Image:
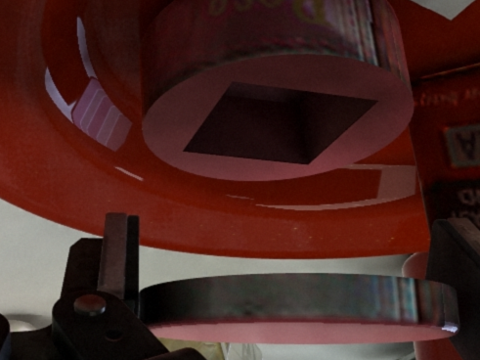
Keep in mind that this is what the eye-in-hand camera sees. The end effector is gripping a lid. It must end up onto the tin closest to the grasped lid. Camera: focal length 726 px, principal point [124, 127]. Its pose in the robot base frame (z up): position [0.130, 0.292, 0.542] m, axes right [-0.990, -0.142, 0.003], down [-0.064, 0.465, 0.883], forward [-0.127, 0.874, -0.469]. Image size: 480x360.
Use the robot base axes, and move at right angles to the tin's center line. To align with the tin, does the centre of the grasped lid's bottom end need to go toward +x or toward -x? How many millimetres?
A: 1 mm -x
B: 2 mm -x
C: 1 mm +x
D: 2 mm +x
B
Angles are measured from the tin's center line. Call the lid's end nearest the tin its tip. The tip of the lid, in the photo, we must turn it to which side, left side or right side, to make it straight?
left
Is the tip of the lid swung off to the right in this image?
Yes.
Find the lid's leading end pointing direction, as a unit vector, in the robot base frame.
[0.00, -0.15, -0.99]
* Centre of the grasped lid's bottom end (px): [290, 295]
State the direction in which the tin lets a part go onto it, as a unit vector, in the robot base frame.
[0.00, 0.00, -1.00]
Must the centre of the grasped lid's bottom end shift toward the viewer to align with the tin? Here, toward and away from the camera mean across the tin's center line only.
No
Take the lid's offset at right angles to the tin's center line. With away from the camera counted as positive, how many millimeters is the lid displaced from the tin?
-4 mm
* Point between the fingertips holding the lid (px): [278, 246]
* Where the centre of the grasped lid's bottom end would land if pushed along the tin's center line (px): [271, 120]
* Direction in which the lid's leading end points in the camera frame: [0.02, -0.94, 0.34]
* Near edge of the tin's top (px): [266, 55]
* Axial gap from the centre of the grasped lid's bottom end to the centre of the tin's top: 43 mm
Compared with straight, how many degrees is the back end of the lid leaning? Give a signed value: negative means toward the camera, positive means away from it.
+7.8°
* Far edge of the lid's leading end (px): [293, 310]
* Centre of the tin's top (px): [274, 127]
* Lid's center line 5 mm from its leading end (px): [292, 319]
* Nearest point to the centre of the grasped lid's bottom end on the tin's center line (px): [293, 299]
